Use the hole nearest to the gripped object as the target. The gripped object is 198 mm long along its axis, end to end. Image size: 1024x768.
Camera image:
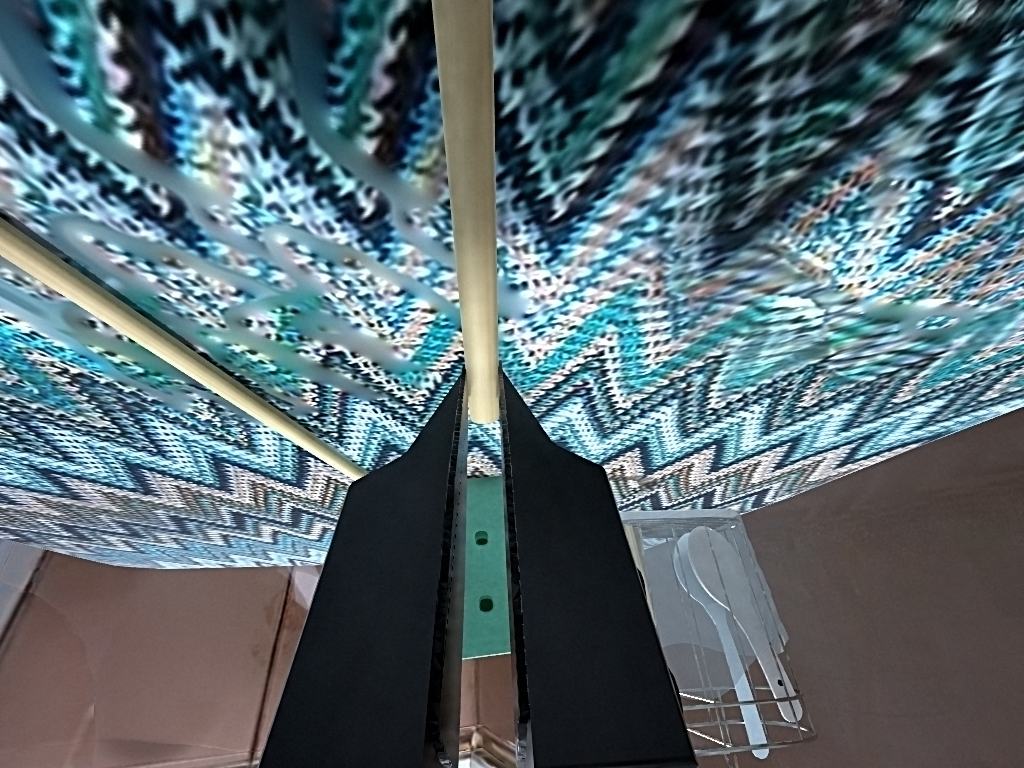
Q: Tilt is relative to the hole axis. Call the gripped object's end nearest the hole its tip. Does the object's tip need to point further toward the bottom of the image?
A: No
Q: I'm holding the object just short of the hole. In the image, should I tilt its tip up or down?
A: Up
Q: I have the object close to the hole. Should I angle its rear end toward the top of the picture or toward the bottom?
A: Bottom
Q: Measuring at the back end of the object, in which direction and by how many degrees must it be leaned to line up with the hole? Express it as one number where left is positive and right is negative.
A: -2°
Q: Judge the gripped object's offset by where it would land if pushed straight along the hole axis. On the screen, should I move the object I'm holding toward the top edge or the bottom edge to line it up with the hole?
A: top
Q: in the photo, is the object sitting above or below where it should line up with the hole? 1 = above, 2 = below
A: 2
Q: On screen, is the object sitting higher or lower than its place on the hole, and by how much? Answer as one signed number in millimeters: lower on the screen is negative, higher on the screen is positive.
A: -6.2 mm
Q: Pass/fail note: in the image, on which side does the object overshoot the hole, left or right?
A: Right
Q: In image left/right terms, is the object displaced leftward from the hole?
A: No
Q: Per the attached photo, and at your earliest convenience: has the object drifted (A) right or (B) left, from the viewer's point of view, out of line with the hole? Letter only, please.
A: A
